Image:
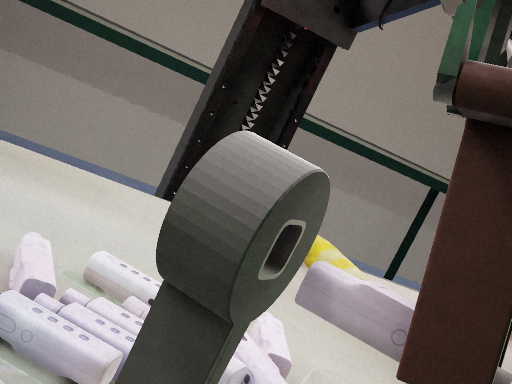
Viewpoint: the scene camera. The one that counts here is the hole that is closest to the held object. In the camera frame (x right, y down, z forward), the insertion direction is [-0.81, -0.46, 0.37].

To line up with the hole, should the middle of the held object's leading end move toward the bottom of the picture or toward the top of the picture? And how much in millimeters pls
Up, 3.7 mm
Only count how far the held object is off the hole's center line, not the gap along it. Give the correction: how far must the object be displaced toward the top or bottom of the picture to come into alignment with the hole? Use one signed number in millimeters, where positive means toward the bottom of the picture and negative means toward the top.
-3.7 mm
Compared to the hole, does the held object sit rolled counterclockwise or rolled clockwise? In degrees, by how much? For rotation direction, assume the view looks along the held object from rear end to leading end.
Counterclockwise, 1°
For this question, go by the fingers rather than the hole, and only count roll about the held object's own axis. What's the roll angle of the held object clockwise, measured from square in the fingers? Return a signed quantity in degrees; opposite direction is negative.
1
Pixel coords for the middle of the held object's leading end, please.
[308, 280]
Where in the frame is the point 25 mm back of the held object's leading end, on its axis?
[390, 326]
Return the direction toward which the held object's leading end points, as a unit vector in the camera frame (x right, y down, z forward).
[-0.82, -0.43, 0.37]
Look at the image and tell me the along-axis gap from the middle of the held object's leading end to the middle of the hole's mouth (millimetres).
10.5 mm
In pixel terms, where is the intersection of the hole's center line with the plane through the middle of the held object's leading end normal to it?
[314, 268]
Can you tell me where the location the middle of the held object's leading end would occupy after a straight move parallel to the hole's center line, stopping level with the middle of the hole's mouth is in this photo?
[276, 261]
